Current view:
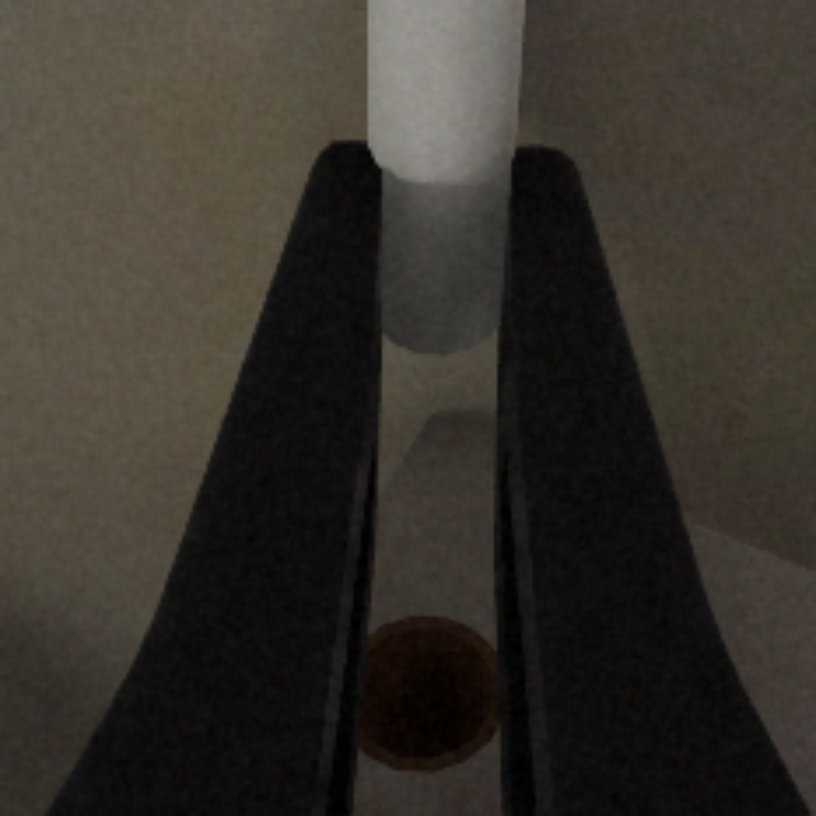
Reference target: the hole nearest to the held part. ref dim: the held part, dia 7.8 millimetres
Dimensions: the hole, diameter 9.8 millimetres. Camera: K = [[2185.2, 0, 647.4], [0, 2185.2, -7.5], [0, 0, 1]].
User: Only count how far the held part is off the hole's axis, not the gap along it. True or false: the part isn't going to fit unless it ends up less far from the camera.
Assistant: True
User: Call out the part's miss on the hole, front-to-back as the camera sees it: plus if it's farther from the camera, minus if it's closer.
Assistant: +3.2 mm
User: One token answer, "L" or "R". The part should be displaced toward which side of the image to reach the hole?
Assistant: L
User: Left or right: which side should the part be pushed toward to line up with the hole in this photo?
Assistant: left
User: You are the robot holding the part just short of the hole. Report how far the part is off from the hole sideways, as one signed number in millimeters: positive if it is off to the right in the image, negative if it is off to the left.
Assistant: +0.7 mm
